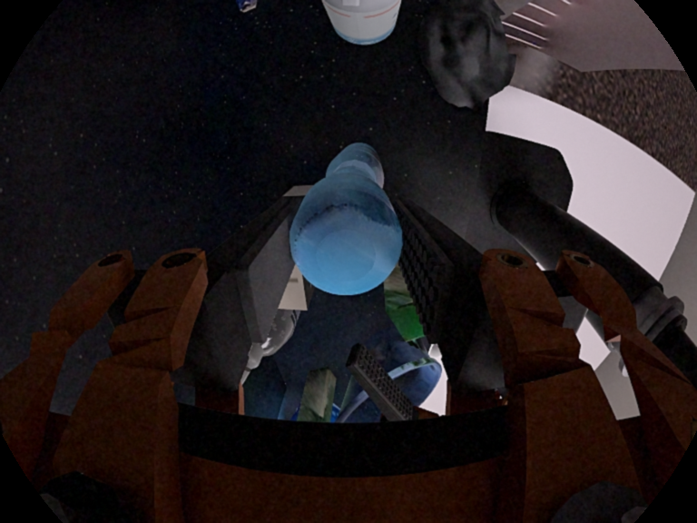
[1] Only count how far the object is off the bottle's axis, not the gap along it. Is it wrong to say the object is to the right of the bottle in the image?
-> No
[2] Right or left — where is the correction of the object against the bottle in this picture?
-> Left
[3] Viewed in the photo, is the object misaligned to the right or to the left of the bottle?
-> Right
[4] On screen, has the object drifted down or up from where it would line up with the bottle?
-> Up
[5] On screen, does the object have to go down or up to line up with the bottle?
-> Down
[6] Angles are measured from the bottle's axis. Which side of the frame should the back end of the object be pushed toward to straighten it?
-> Left
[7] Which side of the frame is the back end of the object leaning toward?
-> Right
